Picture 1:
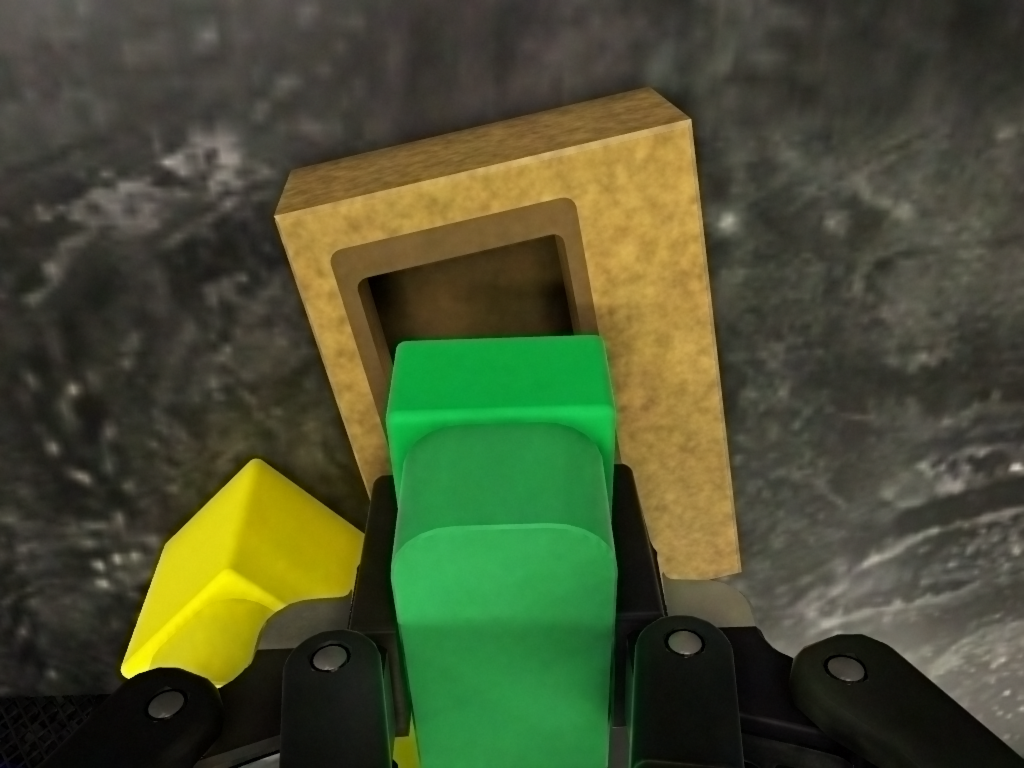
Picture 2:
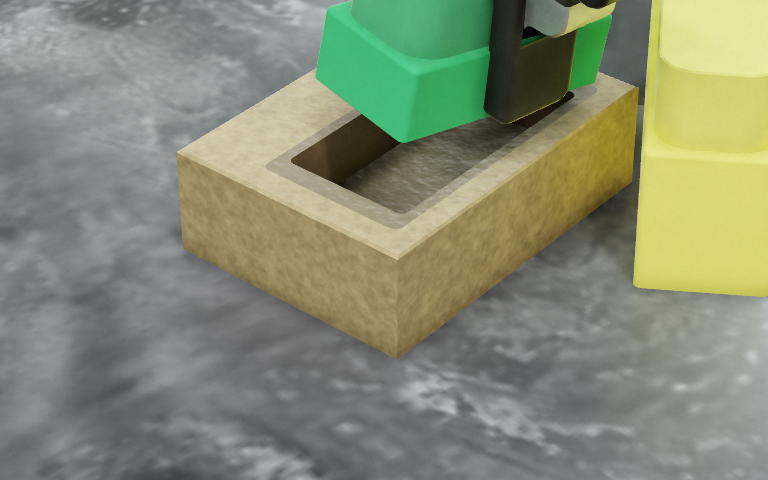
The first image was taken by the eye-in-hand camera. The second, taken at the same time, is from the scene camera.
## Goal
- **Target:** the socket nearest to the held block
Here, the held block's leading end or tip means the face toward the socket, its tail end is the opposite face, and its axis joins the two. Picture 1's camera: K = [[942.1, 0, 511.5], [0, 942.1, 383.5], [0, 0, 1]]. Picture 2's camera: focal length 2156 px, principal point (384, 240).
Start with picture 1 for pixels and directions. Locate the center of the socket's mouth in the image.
(500, 428)
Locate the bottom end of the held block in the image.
(506, 492)
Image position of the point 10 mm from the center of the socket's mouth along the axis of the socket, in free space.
(506, 458)
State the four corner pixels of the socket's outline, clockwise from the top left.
(354, 280), (562, 231), (622, 550), (449, 591)
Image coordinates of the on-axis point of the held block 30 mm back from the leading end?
(508, 633)
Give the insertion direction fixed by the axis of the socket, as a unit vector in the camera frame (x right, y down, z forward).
[-0.11, -0.46, 0.88]
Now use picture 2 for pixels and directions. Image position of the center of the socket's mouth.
(435, 126)
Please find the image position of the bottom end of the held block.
(458, 79)
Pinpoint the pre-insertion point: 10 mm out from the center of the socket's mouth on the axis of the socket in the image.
(436, 90)
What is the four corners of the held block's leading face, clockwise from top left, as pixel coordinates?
(311, 76), (508, 21), (598, 82), (401, 144)
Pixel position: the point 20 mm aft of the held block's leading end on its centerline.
(474, 4)
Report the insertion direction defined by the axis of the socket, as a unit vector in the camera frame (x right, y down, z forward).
[0.00, 0.81, 0.58]
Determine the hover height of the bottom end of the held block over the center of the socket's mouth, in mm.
10.6 mm
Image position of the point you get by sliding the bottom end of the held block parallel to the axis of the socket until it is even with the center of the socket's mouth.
(457, 117)
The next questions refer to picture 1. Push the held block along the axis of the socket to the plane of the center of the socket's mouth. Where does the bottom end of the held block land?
(500, 459)
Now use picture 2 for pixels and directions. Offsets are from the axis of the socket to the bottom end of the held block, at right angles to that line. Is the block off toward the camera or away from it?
away
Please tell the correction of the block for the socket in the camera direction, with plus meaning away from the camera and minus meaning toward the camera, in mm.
-4.2 mm
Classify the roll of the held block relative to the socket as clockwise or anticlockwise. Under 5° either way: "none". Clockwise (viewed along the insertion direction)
Clockwise
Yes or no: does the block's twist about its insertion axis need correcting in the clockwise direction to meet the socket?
No
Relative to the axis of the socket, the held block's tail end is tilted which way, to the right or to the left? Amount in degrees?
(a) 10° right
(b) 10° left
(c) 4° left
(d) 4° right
a
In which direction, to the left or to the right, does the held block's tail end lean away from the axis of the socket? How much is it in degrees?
Right, 10°
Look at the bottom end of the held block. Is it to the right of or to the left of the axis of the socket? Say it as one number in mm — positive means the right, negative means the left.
5.0
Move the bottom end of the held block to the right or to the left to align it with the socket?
Left
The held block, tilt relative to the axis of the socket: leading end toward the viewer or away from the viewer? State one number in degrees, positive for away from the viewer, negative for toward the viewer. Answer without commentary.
-1
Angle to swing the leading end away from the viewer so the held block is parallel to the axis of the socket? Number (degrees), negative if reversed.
1
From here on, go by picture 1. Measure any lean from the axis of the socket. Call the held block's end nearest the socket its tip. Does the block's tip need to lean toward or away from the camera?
It needs to lean away from the camera.
